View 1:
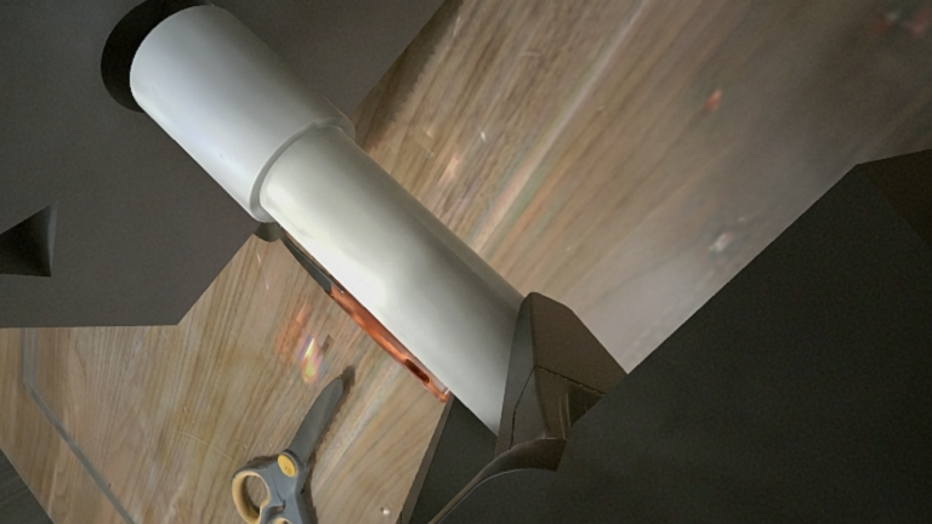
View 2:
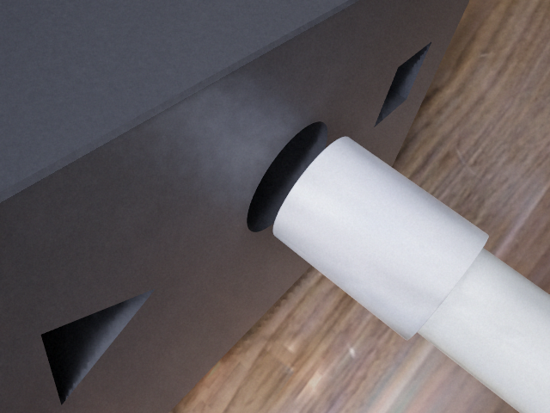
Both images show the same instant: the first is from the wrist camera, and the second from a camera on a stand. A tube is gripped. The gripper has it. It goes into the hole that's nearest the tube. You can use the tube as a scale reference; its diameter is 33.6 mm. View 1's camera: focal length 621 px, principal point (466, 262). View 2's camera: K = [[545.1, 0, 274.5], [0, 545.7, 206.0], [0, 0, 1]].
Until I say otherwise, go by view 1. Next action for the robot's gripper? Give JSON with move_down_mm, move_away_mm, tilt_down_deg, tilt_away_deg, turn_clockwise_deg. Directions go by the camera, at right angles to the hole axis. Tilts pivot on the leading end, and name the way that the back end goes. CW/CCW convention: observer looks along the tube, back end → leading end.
{"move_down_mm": 2.5, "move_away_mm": 0.1, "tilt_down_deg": 1, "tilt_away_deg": -4, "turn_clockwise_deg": 0}

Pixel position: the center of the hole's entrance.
(169, 56)

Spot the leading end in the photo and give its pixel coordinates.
(190, 63)

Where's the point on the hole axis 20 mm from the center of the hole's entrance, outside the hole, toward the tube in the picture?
(216, 101)

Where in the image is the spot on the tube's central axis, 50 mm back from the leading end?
(321, 186)

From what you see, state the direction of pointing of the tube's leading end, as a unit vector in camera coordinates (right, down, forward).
[-0.72, -0.66, 0.18]

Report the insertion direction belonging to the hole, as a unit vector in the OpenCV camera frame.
[-0.71, -0.66, 0.25]

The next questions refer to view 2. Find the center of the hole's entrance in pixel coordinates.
(289, 178)

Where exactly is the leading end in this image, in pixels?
(311, 187)

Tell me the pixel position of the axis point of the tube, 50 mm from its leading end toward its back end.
(467, 303)

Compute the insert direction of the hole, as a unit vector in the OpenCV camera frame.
[-0.78, -0.55, 0.31]

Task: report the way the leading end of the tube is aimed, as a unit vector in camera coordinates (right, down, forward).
[-0.76, -0.59, 0.26]

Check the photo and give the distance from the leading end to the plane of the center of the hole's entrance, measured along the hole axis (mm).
6 mm

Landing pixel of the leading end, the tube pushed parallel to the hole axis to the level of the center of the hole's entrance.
(294, 175)

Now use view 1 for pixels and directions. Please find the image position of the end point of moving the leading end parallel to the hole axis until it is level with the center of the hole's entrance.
(176, 49)

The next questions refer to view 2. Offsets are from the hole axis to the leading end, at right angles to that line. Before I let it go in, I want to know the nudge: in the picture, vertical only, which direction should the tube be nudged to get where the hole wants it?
Down

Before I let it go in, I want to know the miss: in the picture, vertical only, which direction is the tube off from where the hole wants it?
Up
